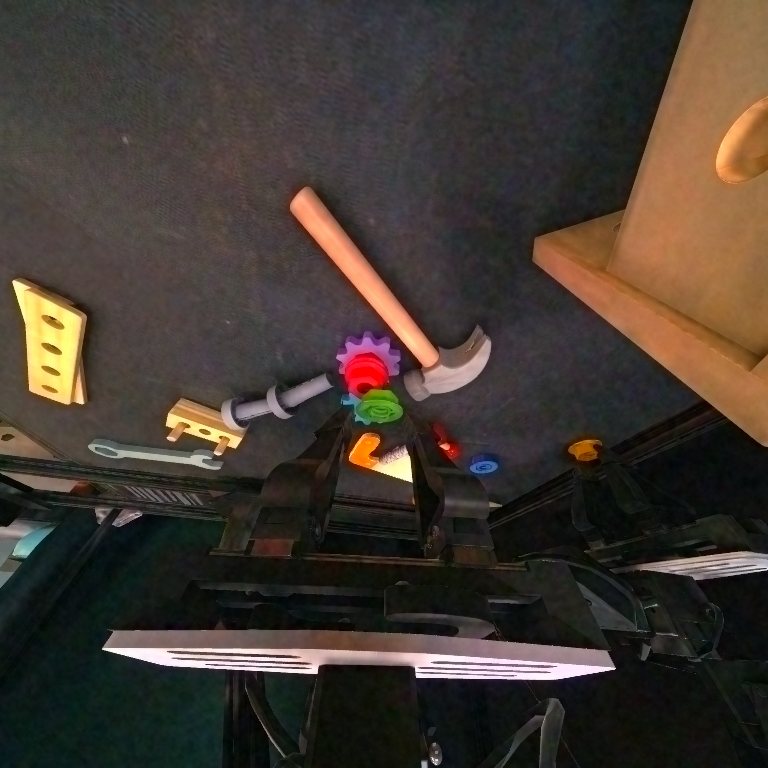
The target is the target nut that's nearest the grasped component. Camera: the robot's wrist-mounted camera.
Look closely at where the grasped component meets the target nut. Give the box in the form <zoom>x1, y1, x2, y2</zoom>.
<zoom>330, 340, 440, 450</zoom>
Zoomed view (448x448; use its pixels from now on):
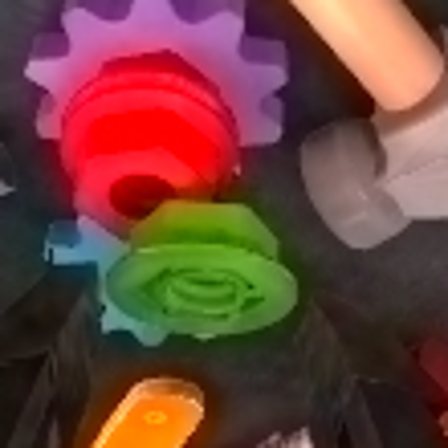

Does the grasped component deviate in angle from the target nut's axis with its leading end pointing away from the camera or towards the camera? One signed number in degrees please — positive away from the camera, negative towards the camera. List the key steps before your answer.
If it were straight, the grasped component would be seen about 49° from end-on
It's seen about 60° from end-on
Its rear end leans 60 - 49 = 11° away from the camera, so its leading end points towards the camera
Answer: -11

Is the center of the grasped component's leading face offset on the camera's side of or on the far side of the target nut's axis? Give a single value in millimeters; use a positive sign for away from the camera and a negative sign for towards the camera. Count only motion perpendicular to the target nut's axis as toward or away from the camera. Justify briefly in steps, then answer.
Leading end at (204, 235), target nut at (142, 199)
Gap along the axis ≈ 4.1 mm
Pushed straight on, it lands at (205, 219)
Its miss has a component of 14.4 px away from the camera
Scale that way ≈ 3.64 px/mm
Offset = 14.4 / 3.64 = 4.0 mm
Answer: +4.0

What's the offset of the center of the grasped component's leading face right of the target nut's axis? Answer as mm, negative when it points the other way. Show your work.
Leading end at (204, 235), target nut at (142, 199)
Gap along the axis ≈ 4.1 mm
Pushed straight on, it lands at (205, 219)
Its miss has a component of 64.1 px right
Scale that way ≈ 5.36 px/mm
Offset = 64.1 / 5.36 = 12.0 mm
Answer: +12.0

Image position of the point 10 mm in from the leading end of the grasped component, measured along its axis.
(201, 283)

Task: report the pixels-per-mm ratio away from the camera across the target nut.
3.7

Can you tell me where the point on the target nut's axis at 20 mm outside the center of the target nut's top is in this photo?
(132, 284)

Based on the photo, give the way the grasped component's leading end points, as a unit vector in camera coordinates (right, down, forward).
[0.04, -0.83, 0.55]
